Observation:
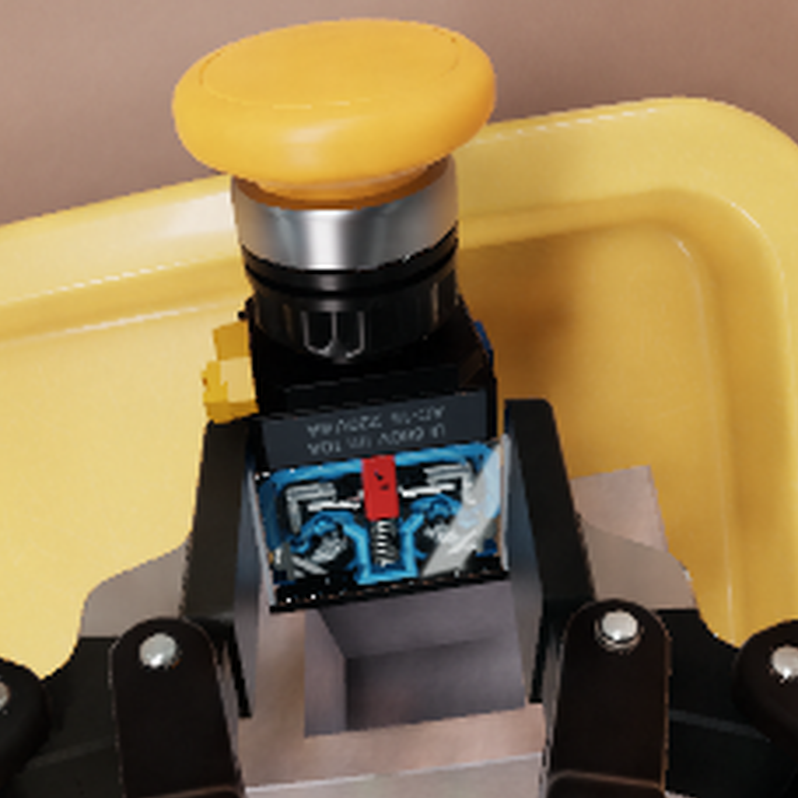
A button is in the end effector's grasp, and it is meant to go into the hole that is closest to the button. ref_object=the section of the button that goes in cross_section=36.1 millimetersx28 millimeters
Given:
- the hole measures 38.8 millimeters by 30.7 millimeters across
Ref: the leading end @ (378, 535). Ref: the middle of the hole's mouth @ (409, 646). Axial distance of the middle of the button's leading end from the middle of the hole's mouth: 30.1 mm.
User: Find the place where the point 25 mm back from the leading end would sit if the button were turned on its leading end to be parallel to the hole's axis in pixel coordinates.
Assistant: (334, 435)
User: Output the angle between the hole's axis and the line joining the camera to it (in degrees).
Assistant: 32
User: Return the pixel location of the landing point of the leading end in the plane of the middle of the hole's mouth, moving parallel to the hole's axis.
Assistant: (419, 629)
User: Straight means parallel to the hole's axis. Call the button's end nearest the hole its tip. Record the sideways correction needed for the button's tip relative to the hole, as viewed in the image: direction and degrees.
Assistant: Right, 13°
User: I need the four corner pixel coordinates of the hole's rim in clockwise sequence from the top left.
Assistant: (306, 590), (509, 557), (525, 708), (303, 738)
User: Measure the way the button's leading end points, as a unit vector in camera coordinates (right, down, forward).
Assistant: [0.11, 0.76, 0.64]
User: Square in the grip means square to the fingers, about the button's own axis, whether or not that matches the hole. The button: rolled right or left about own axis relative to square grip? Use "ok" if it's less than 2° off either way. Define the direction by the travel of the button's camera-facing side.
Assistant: right
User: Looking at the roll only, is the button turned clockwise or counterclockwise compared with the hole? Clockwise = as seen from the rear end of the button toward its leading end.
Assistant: counterclockwise
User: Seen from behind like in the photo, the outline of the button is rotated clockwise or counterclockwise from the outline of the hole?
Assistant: counterclockwise
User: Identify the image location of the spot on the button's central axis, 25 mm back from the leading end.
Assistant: (366, 407)
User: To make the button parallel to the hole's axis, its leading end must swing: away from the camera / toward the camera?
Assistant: away
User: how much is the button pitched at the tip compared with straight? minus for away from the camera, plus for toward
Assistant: +8°
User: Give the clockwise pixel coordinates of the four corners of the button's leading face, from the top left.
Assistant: (259, 494), (473, 463), (510, 580), (270, 616)
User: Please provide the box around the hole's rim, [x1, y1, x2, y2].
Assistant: [303, 557, 525, 738]
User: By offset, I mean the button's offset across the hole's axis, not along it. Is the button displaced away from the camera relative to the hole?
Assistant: Yes
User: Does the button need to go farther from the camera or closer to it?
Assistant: Closer to the camera, by 2 mm.
